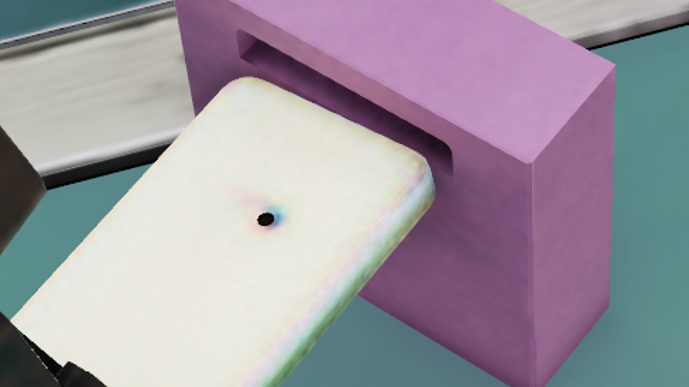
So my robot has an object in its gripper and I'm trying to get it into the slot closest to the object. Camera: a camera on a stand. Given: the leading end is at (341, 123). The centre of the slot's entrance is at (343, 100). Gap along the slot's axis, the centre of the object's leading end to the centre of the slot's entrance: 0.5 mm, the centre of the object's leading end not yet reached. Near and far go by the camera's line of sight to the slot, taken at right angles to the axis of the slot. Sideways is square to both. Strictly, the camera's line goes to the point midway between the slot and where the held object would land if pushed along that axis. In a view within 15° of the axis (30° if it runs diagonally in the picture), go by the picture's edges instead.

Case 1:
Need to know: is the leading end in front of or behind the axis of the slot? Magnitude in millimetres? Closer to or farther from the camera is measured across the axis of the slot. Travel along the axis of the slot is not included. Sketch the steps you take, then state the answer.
Leading end at (341, 123), slot at (343, 100)
Gap along the axis ≈ 0.5 mm
Pushed straight in, it lands at (343, 122)
Its miss has a component of 15.8 px away from the viewer
Scale that way ≈ 2.38 px/mm
Offset = 15.8 / 2.38 = 6.6 mm
Answer: Behind, 6.6 mm

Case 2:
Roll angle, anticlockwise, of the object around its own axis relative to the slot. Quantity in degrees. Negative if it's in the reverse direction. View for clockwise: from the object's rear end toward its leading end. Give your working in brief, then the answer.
Across its leading end, its midline runs from (251, 81) to (435, 168)
Matched to the slot, that would run from (249, 72) to (437, 176)
So it's rolled about 7° anticlockwise
Answer: 7

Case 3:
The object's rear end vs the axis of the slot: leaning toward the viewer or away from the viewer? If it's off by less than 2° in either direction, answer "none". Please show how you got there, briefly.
If it were straight, the object would be seen about 63° from end-on
It's seen about 64° from end-on
Its rear end leans 64 - 63 = 1° away from the viewer, so its leading end points toward the viewer
Answer: none

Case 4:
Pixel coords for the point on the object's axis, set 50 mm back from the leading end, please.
(180, 307)

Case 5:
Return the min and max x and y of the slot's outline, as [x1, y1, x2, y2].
[235, 25, 453, 177]

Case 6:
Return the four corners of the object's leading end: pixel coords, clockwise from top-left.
(247, 68), (432, 155), (439, 181), (255, 94)

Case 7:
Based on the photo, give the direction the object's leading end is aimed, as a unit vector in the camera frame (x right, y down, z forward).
[0.58, -0.68, 0.45]

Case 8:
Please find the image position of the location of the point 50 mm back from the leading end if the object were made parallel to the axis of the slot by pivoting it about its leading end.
(178, 302)

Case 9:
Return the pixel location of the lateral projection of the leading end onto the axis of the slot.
(341, 102)

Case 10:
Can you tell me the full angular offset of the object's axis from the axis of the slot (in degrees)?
2°
